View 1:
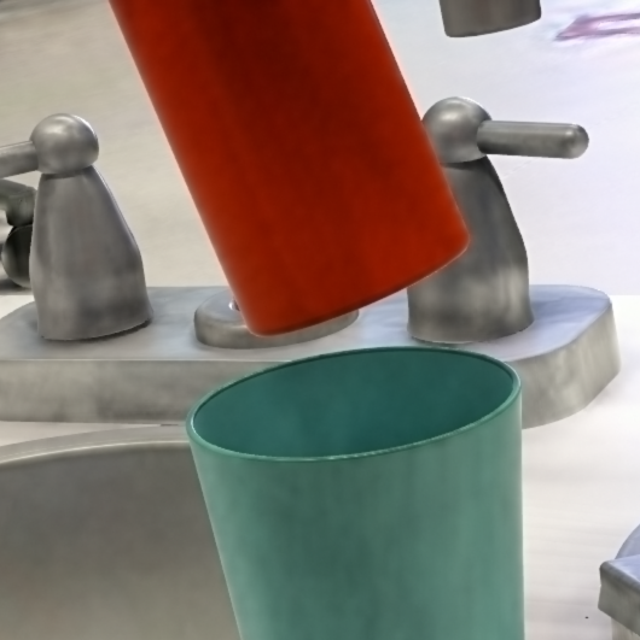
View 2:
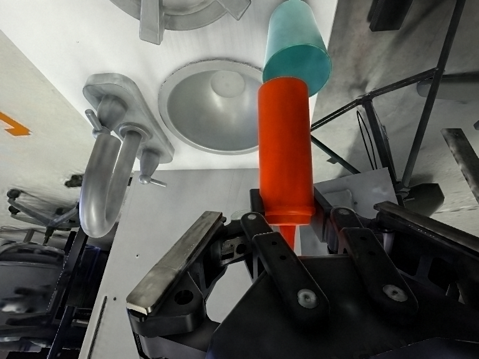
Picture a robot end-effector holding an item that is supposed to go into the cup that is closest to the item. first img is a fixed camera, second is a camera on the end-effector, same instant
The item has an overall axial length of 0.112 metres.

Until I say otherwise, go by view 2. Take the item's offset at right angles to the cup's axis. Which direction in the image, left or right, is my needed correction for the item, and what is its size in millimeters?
Right, 10 mm
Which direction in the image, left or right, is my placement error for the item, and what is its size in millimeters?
Left, 10 mm
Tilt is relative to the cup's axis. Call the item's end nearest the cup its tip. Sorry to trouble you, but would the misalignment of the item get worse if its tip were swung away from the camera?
No
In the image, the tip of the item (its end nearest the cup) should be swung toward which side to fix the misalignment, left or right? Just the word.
left
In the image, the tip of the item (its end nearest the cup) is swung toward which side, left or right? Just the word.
right
